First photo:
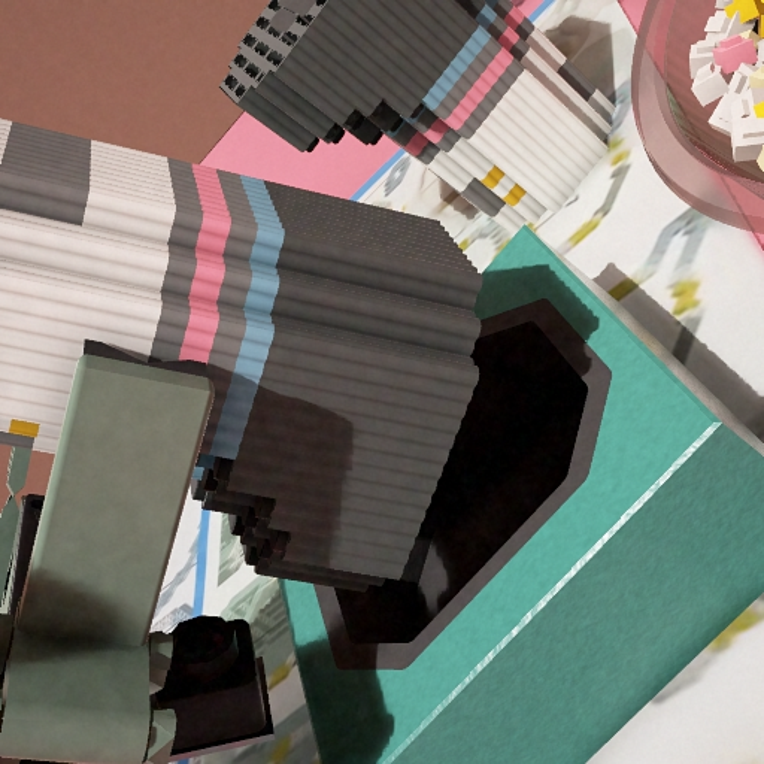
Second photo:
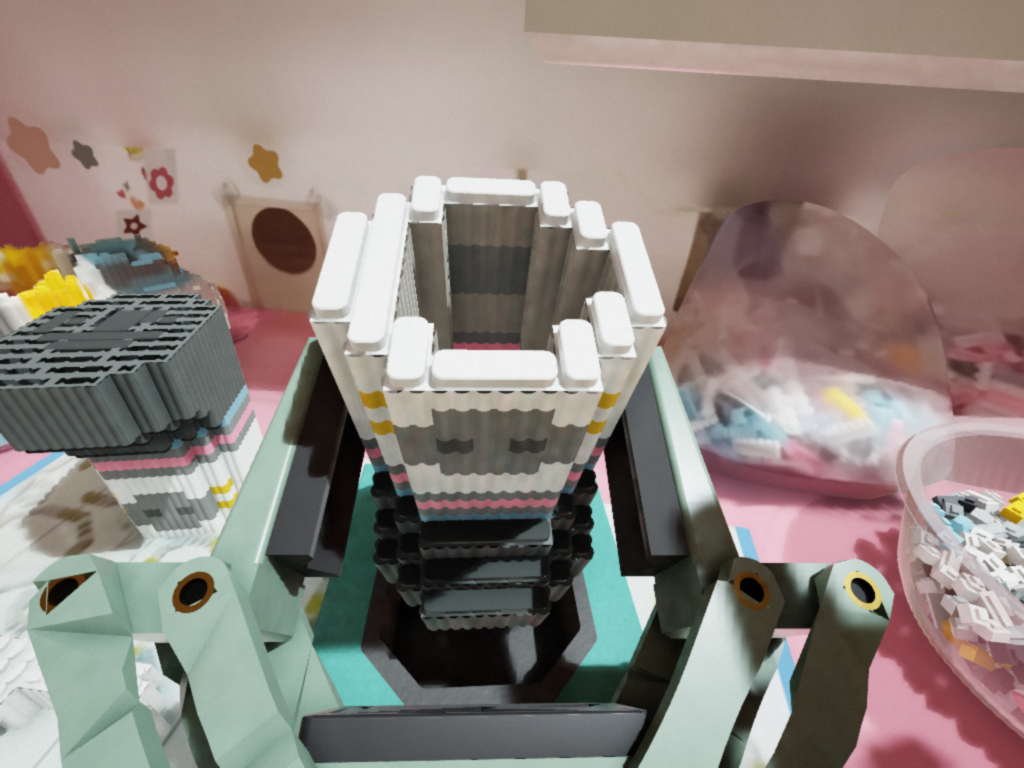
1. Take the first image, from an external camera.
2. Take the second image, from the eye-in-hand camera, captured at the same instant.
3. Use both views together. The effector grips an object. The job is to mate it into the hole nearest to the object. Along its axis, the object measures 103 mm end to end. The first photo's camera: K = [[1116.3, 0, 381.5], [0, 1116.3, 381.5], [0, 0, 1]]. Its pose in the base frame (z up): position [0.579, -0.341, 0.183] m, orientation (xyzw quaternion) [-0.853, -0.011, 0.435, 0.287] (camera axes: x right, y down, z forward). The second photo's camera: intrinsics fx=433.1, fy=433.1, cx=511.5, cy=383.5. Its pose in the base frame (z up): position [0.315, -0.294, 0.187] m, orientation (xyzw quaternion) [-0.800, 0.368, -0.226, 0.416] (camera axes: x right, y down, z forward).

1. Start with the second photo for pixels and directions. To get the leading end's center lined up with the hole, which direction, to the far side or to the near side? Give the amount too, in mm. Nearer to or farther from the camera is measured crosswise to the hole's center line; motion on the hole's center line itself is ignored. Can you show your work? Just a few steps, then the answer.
The second photo: leading end at x=484, y=506, hole at x=481, y=564
The first photo: leading end at x=401, y=406, hole at x=444, y=478
Let g be the gap along the axis, d the offset away from the second photo's camera, and s the offset to the right in the second photo
s ≈ 0.4 mm
In the second photo it looks 19.5 mm out along the axis: 0.56 g + 0.83 d = 19.5
In the first photo it looks 16.6 mm out along the axis: 0.84 g - 0.18 d - 0.51 s = 16.6
Solving: g = 21.9 mm, d = 8.7 mm
Final answer: near side, 8.7 mm
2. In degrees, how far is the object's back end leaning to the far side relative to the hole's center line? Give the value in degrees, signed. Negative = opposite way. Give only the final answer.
-23
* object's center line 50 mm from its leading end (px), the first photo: x=179, y=363
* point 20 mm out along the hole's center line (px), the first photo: x=381, y=437
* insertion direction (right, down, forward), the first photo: [0.74, 0.50, 0.46]
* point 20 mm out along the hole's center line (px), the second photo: x=482, y=529
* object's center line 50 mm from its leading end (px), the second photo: x=487, y=445
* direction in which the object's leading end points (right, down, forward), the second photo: [-0.07, 0.56, 0.83]
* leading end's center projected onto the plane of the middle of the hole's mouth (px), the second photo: x=482, y=544
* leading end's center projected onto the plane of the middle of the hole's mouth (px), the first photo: x=470, y=452
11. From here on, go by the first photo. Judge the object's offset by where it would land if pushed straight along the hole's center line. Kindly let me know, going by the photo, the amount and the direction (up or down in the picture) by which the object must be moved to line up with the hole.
Down, 8.3 mm
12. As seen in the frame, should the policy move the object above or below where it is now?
Below
